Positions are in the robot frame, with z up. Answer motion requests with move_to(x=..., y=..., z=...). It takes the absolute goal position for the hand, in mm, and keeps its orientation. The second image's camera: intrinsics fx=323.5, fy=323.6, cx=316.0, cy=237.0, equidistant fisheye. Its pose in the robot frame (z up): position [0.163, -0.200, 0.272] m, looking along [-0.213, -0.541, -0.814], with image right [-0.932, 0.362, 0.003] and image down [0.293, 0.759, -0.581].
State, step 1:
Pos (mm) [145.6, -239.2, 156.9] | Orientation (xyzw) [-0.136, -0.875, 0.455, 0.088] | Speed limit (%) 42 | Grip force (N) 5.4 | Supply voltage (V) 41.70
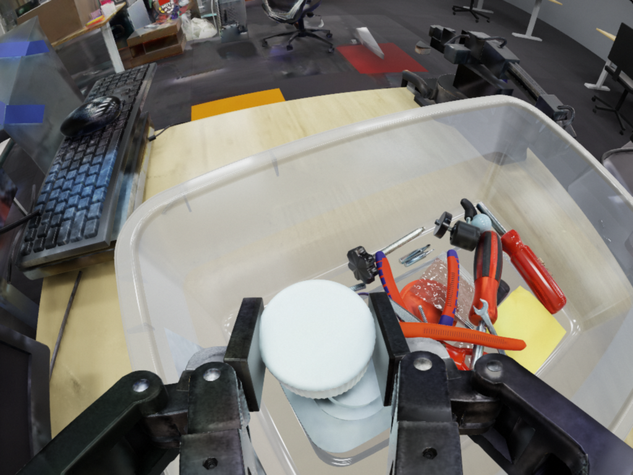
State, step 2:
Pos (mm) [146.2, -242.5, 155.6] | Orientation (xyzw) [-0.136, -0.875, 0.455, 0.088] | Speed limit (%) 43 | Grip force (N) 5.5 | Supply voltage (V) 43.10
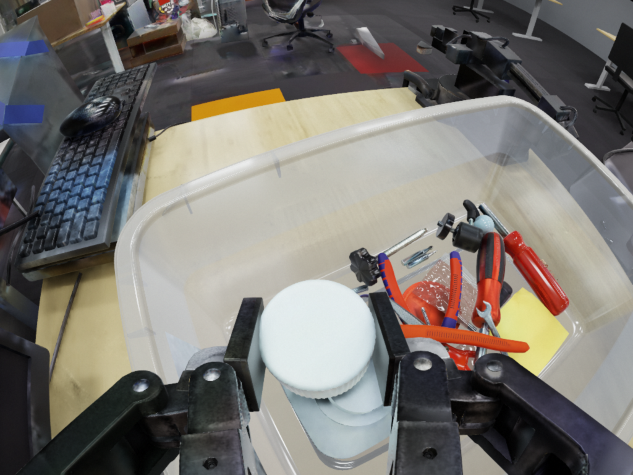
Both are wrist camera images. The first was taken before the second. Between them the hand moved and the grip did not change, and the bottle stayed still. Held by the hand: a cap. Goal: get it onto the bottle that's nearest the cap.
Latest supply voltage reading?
43.10 V
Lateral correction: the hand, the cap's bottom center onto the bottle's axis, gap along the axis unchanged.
move_to(x=135.1, y=-226.1, z=155.6)
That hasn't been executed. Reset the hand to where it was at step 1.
move_to(x=145.6, y=-239.2, z=156.9)
